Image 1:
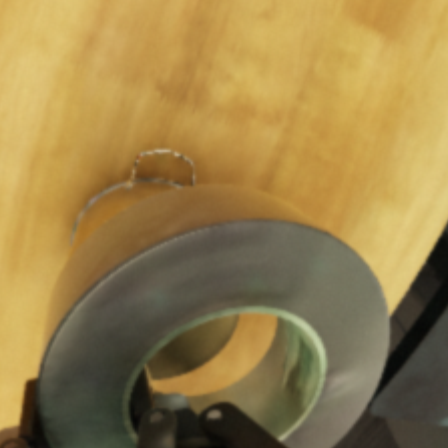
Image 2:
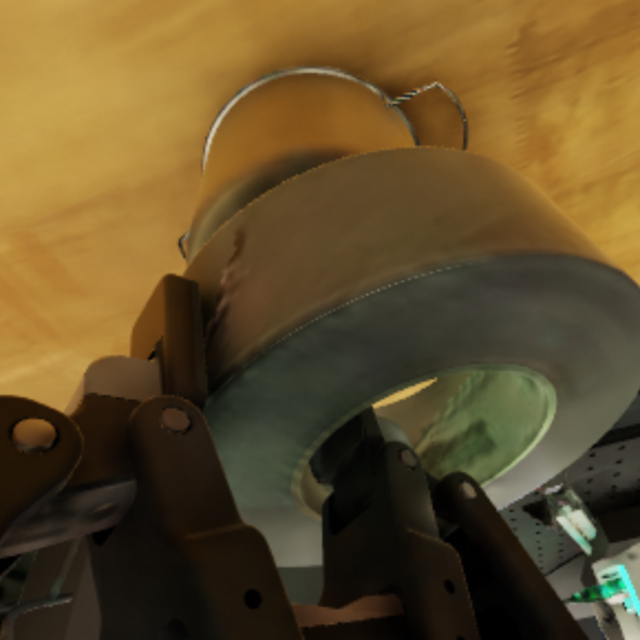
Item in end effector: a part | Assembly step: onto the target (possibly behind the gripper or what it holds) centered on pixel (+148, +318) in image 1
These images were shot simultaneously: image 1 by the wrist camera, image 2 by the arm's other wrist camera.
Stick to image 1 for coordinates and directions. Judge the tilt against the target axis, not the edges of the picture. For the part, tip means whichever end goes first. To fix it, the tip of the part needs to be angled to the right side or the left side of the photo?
It needs to be angled to the right side.
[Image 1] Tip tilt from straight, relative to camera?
5.9° away from the camera.
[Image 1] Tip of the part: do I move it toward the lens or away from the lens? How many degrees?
Toward the lens, 5.9°
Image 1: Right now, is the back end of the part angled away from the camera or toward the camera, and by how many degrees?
Toward the camera, 5.9 degrees
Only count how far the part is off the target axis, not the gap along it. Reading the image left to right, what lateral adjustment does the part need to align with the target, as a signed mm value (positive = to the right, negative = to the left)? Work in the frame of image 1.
-24 mm
